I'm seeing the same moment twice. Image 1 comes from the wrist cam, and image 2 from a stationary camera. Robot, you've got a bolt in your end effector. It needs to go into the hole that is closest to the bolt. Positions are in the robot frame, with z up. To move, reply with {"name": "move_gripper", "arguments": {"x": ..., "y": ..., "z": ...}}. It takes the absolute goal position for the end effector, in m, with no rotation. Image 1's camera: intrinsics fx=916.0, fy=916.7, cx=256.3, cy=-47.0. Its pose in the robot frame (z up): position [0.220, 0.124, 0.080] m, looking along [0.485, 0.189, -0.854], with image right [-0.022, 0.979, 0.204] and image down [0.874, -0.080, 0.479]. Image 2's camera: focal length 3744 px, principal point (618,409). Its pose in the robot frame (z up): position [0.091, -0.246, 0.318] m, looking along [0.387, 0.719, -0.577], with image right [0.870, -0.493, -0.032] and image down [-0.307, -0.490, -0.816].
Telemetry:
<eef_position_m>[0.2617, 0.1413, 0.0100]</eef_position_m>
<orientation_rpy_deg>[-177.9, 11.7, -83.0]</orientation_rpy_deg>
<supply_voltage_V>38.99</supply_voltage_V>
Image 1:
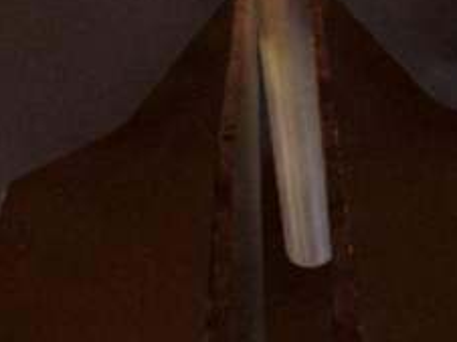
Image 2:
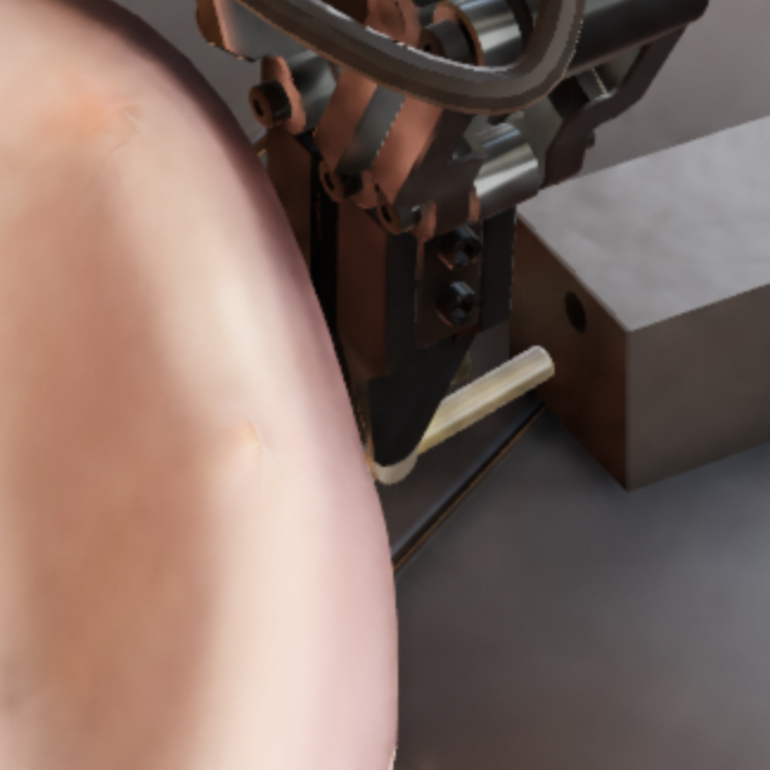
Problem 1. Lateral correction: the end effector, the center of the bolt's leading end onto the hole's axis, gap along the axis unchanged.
{"name": "move_gripper", "arguments": {"x": 0.2617, "y": 0.1458, "z": 0.0129}}

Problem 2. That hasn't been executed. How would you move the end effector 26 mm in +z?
{"name": "move_gripper", "arguments": {"x": 0.2617, "y": 0.1413, "z": 0.0360}}
